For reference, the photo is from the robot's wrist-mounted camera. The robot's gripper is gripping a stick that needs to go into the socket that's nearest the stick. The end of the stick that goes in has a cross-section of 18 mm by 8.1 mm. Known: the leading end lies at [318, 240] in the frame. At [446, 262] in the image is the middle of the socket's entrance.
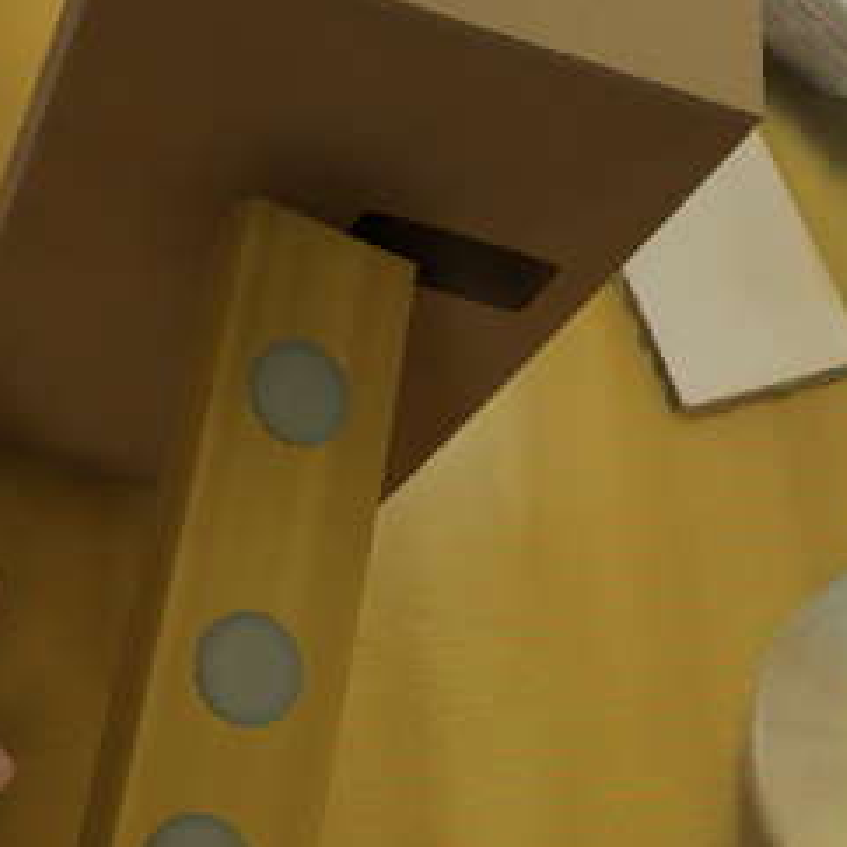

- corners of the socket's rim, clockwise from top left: [365, 206], [566, 264], [520, 314], [328, 259]
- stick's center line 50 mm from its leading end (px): [214, 767]
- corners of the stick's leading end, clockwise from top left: [214, 219], [254, 190], [421, 261], [377, 287]
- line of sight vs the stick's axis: 63°
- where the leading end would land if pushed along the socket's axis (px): [325, 194]
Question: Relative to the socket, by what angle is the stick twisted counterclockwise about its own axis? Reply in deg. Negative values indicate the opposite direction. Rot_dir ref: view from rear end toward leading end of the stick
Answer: -12
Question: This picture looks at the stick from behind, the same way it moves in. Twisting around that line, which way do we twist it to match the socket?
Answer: Counterclockwise.
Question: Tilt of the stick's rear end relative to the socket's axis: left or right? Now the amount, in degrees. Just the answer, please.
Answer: left, 1°
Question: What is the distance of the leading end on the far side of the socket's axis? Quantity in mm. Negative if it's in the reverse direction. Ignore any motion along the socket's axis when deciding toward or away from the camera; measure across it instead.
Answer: -9.4
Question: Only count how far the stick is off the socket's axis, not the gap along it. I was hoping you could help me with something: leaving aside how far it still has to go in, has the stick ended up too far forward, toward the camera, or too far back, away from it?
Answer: forward
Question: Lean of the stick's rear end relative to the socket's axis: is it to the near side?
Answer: no
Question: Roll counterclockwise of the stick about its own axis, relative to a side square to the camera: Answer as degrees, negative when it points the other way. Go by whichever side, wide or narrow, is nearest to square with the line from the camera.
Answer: -25
